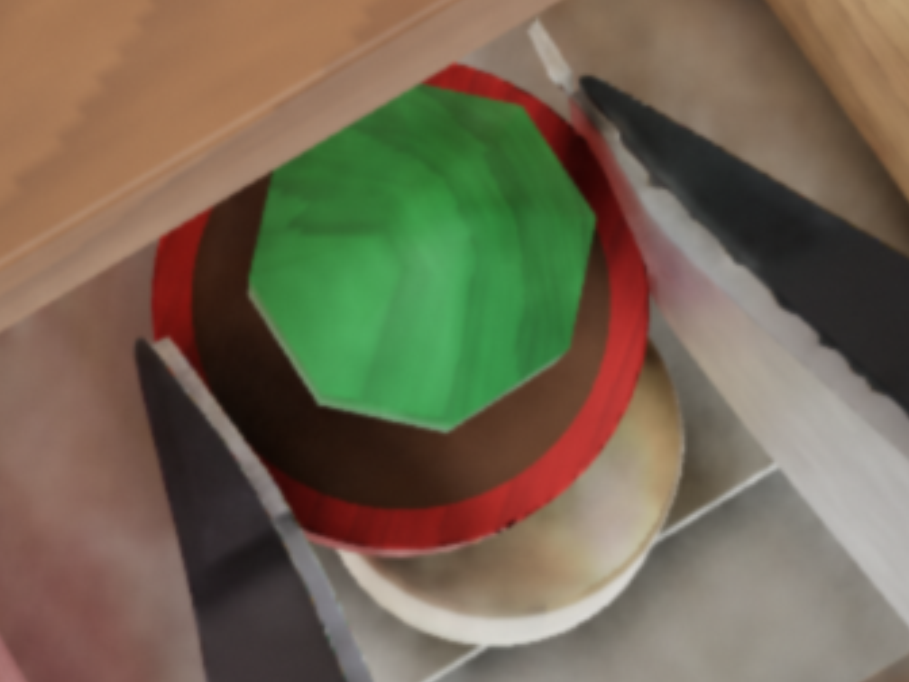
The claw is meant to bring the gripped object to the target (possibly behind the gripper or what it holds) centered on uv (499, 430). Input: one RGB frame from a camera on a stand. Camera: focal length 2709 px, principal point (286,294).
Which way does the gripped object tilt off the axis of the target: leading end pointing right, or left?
left
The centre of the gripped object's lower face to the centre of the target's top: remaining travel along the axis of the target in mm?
Hard to tell from nearly end-on: roughly 0 to 15 mm. A side view would settle it.
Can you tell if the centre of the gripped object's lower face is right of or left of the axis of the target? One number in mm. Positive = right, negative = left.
-8.4
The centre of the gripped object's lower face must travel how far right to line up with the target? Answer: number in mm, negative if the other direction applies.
8.4
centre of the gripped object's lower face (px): (393,317)
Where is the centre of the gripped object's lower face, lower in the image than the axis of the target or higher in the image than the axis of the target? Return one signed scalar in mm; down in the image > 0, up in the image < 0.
-8.2
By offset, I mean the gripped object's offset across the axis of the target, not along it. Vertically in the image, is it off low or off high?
High
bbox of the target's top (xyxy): [317, 256, 682, 612]
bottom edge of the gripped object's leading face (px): (394,556)
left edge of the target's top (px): (315,432)
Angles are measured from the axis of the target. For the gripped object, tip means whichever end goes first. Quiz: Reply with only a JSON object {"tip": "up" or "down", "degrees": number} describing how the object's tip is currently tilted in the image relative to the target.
{"tip": "up", "degrees": 7}
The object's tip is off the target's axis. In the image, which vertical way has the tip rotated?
Up
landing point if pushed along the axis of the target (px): (393,333)
